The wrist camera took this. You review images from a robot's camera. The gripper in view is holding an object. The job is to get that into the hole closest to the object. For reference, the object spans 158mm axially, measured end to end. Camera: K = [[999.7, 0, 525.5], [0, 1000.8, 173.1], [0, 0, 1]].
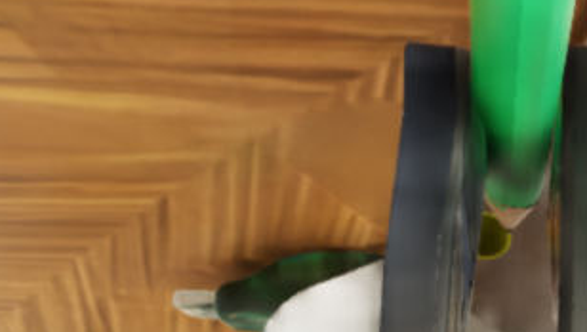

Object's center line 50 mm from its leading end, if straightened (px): [530, 22]
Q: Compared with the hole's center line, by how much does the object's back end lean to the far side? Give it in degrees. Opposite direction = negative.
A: -11
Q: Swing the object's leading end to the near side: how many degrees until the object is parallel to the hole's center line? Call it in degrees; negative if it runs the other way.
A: 11
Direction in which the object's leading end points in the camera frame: [-0.04, 0.34, 0.94]
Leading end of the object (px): [508, 231]
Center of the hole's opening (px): [483, 235]
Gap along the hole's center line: 0.21 cm
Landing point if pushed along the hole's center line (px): [507, 237]
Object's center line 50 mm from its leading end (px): [517, 97]
